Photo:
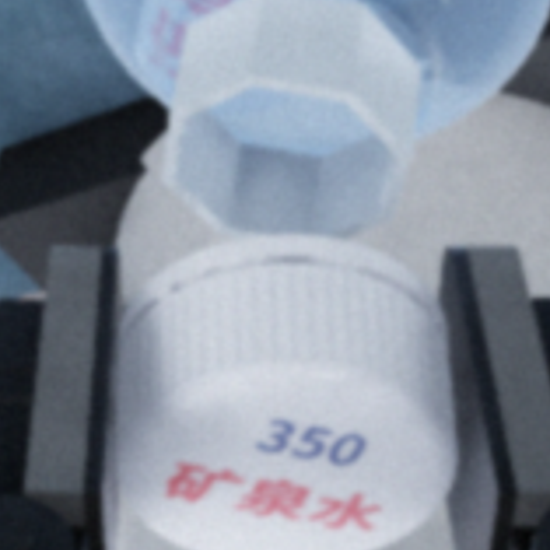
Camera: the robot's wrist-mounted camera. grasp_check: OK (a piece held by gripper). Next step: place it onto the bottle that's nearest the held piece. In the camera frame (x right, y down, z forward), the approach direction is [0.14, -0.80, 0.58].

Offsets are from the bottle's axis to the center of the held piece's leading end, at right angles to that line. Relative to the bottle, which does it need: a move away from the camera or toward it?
toward

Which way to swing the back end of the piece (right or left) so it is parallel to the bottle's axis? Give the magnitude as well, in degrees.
left, 8°

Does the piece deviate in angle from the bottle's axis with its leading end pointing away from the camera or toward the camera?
away

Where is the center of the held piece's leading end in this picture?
(281, 343)

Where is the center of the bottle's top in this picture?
(284, 167)

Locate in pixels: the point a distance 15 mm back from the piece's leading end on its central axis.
(286, 464)

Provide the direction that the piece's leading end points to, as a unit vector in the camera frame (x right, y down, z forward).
[0.00, -0.78, 0.63]

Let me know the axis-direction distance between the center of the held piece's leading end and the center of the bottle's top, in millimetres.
21.7 mm

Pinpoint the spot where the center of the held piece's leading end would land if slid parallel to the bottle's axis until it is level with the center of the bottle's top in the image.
(303, 182)
